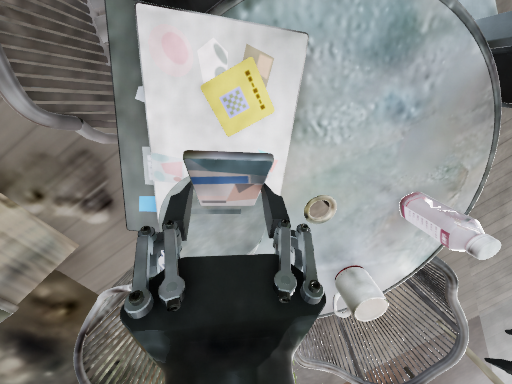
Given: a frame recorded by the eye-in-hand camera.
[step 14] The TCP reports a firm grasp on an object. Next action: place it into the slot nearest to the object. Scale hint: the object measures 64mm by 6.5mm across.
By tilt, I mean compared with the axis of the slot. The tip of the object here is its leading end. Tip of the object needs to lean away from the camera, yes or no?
No

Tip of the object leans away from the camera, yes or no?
Yes

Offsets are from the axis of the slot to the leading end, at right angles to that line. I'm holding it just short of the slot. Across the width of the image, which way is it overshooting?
To the right.
